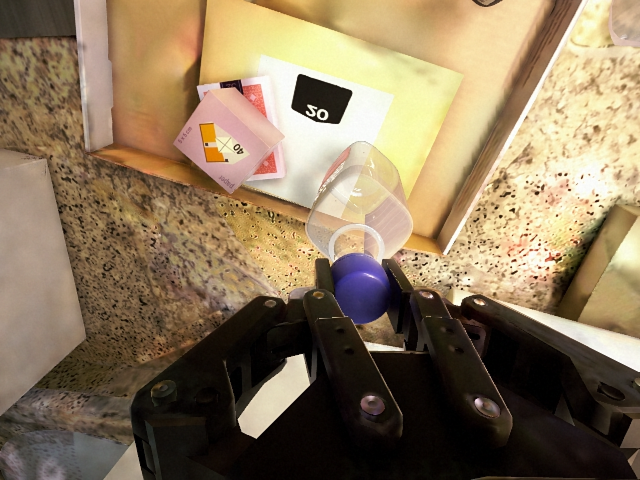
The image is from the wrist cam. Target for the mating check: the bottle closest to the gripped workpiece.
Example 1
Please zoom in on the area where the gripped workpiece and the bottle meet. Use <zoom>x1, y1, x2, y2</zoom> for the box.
<zoom>310, 230, 420, 340</zoom>
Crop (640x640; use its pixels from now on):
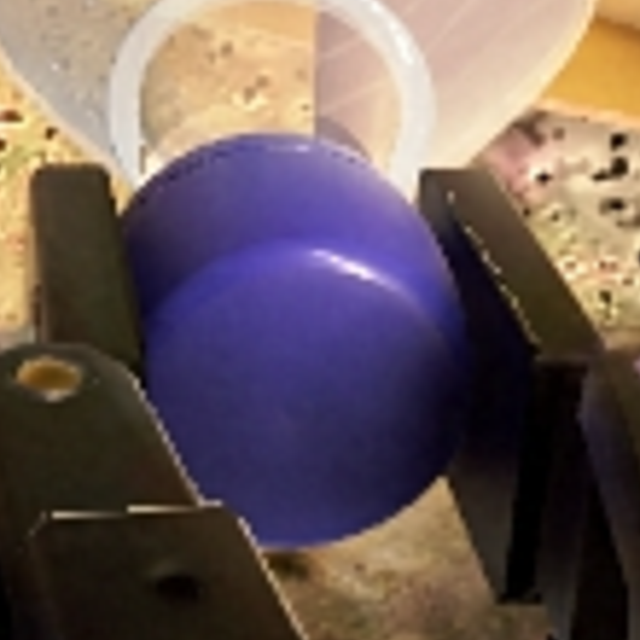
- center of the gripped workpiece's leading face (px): [261, 274]
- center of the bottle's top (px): [261, 208]
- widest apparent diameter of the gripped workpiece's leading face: 327 px
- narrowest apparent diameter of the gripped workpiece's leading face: 284 px
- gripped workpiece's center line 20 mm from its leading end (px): [296, 396]
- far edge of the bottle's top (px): [253, 312]
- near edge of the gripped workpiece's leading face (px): [269, 125]
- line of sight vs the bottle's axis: 31 deg
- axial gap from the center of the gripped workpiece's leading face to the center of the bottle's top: 8 mm
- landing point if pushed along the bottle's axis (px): [264, 224]
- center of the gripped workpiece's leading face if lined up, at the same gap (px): [257, 258]
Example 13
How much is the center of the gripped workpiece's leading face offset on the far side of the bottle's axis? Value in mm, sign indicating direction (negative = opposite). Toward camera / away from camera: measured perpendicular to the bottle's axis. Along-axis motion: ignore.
2
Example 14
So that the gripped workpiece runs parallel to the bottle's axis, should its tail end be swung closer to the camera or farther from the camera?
farther
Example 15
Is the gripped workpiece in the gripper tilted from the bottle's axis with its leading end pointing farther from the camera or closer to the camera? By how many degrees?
farther, 5 deg
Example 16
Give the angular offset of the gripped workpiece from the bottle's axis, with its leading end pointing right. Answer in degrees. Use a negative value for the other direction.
-10
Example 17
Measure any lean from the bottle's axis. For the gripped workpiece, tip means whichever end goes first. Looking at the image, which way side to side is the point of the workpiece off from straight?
Left
